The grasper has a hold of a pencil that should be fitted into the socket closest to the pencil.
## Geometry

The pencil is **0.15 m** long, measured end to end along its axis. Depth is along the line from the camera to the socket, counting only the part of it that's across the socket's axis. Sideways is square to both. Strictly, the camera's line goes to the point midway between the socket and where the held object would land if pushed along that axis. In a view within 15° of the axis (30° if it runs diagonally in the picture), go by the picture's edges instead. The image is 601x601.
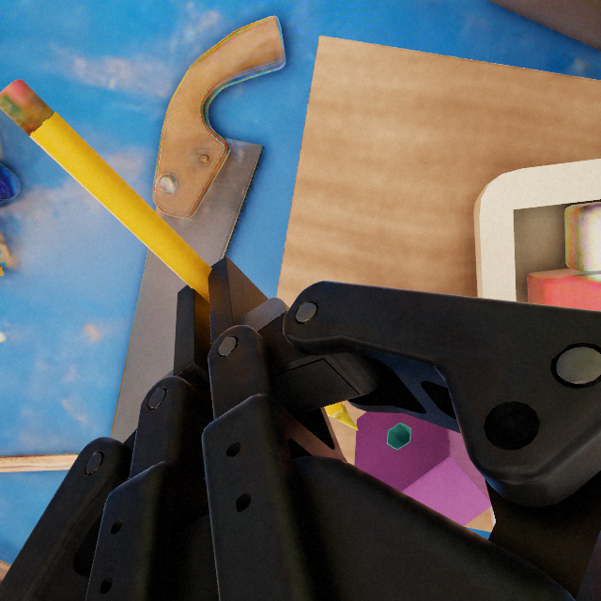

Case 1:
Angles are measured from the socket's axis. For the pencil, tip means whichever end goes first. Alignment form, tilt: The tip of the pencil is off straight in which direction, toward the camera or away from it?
The tip is off straight by 2.1° toward the camera.
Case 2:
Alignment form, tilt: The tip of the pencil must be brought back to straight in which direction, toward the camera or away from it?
The tip must be brought back 2.1° away from the camera.
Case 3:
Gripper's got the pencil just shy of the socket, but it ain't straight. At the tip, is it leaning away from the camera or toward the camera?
Toward
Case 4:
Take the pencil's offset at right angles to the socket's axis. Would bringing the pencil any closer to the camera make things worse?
No
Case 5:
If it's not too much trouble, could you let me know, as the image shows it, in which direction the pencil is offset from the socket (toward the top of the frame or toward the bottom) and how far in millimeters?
Toward the bottom of the frame, 9.4 mm
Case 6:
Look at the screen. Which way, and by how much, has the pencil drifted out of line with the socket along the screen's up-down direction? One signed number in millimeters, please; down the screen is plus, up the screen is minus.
+9.4 mm
